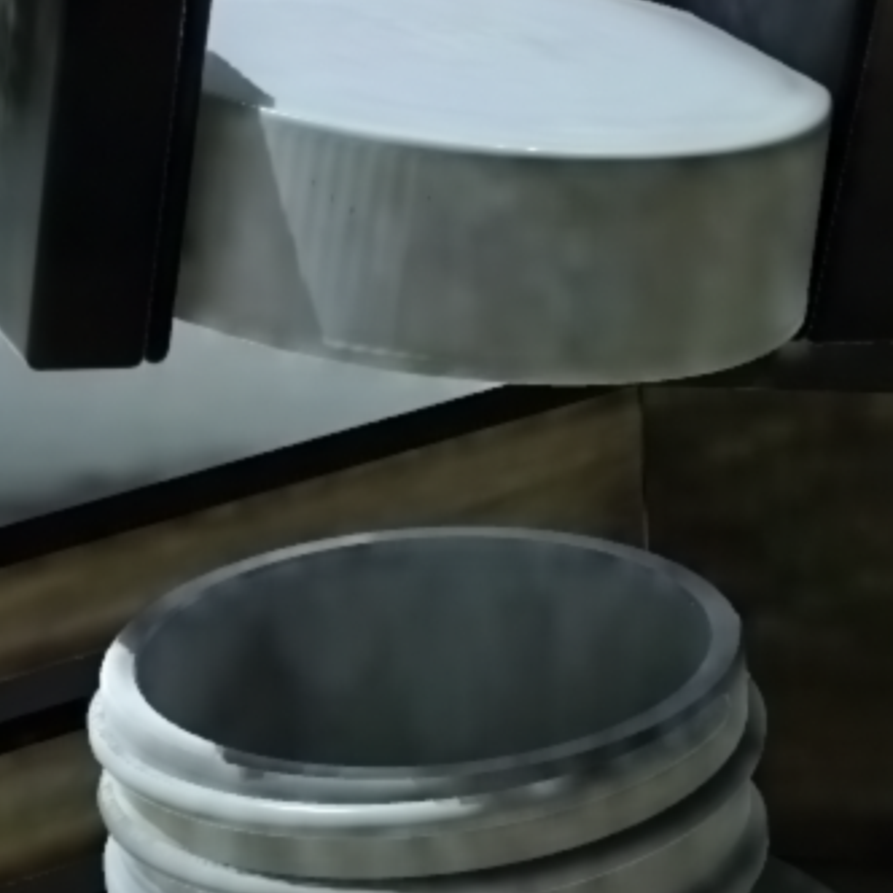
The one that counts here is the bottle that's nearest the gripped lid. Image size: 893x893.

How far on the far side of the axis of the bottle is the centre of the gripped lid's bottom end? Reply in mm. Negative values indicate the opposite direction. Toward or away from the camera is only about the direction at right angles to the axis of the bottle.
5
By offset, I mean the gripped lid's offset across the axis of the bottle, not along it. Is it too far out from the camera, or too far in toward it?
Too far out from the camera, 5 mm.
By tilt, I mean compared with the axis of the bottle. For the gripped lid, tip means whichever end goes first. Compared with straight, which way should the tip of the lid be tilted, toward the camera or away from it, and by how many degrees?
Away from the camera, 2°
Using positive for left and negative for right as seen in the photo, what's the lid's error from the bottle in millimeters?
-2 mm
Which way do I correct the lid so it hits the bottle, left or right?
left
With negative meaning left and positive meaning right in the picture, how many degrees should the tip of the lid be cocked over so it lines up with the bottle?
10°
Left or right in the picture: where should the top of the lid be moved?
Left
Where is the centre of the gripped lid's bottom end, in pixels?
(431, 263)
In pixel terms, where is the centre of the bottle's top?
(425, 646)
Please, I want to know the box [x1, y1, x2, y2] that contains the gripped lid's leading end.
[54, 156, 804, 387]
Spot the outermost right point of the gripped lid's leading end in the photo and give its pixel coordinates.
(802, 303)
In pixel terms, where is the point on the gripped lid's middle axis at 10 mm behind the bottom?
(453, 77)
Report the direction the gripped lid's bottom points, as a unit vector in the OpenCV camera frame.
[-0.12, 0.90, 0.42]
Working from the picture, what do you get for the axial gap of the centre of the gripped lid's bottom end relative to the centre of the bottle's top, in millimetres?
20 mm
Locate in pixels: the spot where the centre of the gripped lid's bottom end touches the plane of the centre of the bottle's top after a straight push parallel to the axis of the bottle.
(454, 607)
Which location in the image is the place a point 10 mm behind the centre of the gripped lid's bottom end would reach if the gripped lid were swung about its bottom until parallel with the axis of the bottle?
(419, 77)
